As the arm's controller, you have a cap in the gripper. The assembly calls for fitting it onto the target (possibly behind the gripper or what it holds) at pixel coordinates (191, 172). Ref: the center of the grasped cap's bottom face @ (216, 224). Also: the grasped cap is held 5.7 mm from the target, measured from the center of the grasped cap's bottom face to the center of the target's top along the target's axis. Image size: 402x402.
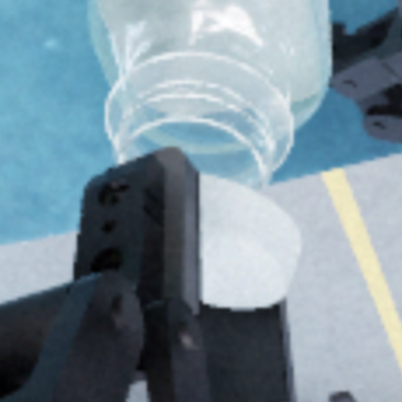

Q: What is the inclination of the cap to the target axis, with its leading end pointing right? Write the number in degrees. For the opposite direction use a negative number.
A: 10.8
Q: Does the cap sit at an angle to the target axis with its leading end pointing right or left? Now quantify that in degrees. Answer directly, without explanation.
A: right, 10.8°
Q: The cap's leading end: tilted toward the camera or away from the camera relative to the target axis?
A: toward
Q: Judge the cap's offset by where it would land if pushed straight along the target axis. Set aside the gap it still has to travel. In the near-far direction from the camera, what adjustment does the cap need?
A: Move it nearer the camera.
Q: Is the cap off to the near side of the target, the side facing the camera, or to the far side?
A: far
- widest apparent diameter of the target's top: 147 px
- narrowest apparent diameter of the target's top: 100 px
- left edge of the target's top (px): (117, 161)
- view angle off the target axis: 47.5°
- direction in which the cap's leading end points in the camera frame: [0.32, -0.78, 0.54]
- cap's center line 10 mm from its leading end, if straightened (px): (212, 260)
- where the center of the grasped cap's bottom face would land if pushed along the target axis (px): (219, 204)
